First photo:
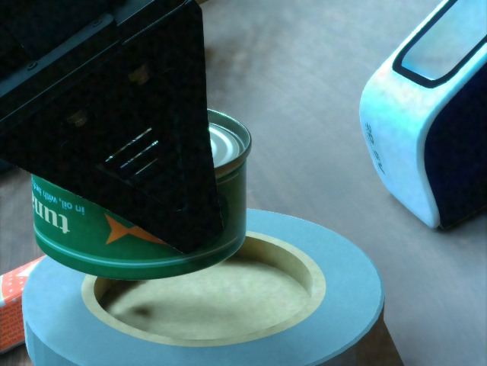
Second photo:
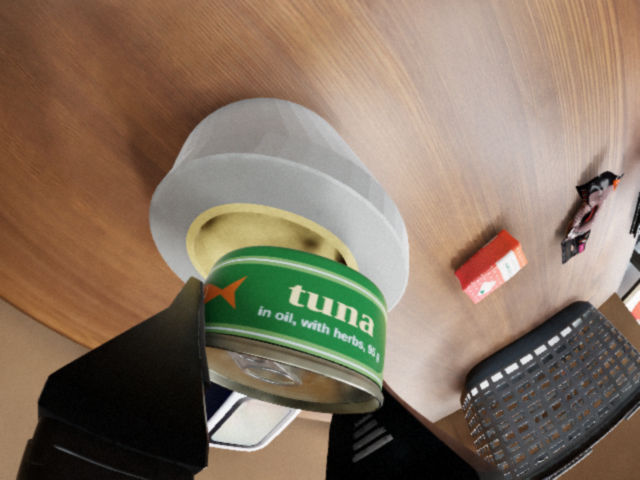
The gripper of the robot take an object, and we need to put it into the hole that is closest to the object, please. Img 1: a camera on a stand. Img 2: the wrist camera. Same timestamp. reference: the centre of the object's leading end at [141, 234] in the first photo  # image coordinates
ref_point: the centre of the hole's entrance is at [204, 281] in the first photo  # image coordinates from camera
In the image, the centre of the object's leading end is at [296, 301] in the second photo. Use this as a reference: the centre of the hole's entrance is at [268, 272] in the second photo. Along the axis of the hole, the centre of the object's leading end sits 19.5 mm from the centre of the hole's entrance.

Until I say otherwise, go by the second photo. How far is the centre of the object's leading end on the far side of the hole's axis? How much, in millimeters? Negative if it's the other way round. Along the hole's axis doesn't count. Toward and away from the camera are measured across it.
-15.3

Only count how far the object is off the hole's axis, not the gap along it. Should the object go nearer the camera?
No
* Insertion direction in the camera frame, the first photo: [0.00, 0.91, 0.41]

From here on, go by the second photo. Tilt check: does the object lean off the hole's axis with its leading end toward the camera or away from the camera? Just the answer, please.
Toward

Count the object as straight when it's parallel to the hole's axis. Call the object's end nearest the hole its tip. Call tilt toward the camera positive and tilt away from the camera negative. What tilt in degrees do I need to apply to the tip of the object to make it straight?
-2°
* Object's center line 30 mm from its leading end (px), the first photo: [140, 154]
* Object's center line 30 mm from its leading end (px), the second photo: [277, 372]
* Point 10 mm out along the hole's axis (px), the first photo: [203, 256]

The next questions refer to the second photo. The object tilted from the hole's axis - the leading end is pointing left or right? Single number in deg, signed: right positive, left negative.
0
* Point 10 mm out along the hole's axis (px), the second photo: [262, 289]

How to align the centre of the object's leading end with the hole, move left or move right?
Left

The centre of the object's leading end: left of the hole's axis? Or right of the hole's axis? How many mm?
Right, 15.3 mm
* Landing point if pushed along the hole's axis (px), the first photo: [143, 282]
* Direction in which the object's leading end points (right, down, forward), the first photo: [-0.02, 0.92, 0.39]
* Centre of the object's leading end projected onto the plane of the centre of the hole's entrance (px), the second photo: [306, 264]
